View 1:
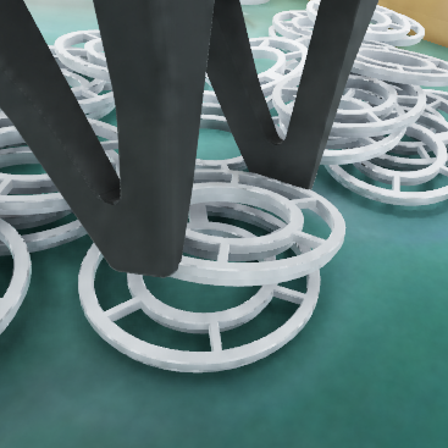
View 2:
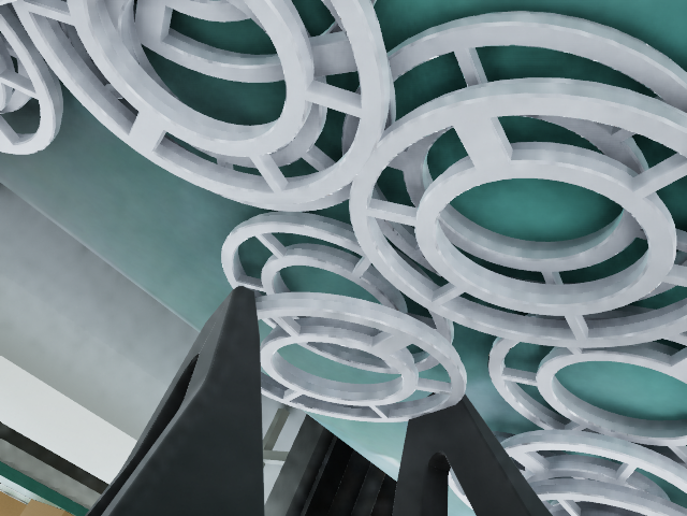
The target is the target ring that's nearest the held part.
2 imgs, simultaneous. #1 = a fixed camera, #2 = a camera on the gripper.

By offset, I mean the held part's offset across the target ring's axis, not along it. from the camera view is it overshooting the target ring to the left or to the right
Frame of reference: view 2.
to the right

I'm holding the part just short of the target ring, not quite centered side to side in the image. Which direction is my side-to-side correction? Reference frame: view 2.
Leftward.

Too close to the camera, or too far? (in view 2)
Too far.

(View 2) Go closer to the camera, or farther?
Closer.

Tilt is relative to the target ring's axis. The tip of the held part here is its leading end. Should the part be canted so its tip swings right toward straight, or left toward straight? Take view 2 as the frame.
Right

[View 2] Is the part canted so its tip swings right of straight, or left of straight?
Left

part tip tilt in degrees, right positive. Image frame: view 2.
-12
